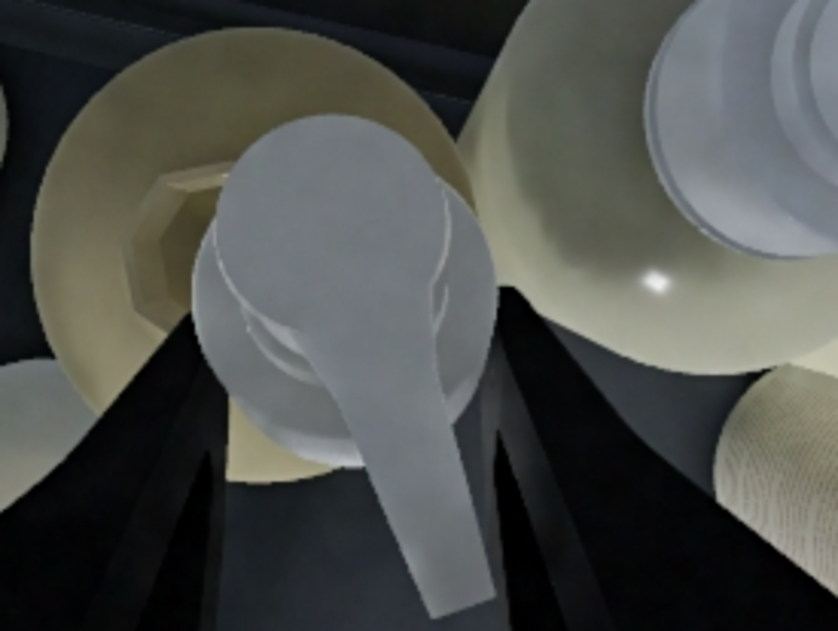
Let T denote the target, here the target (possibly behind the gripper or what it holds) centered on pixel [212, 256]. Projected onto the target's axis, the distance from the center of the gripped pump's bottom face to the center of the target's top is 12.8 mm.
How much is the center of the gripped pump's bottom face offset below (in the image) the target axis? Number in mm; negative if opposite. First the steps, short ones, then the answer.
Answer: Leading end at [352, 334], target at [212, 256]
Gap along the axis ≈ 12.8 mm
Pushed straight on, it lands at [358, 326]
Its miss has a component of 67.4 px toward the bottom of the picture
Scale that way ≈ 8.17 px/mm
Offset = 67.4 / 8.17 = 8.2 mm
So: 8.2
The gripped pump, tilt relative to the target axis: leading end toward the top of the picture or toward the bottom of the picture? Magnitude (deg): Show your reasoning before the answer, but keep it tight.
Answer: Leading end at [352, 334]
30 mm back along its center line: [337, 257]
If it were straight, that would be at [334, 362]
The difference has a component of 104.9 px toward the top of the picture
At about 11.94 px/mm, that's 104.9 / 11.94 = 8.8 mm
Its rear end leans asin(8.8 / 30) = 17° that way, so its leading end points toward the bottom of the picture
So: Down, 17°
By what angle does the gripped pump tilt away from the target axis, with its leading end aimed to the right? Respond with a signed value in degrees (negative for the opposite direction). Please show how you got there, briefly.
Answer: Leading end at [352, 334]
30 mm back along its center line: [337, 257]
If it were straight, that would be at [334, 362]
The difference has a component of 1.3 px to the right
At about 12.02 px/mm, that's 1.3 / 12.02 = 0.1 mm
Its rear end leans asin(0.1 / 30) = 0° that way
So: 0
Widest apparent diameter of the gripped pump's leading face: 267 px
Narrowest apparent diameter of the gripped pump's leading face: 256 px
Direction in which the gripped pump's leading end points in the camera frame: [0.01, 0.44, 0.90]
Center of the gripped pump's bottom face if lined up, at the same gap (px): [192, 257]
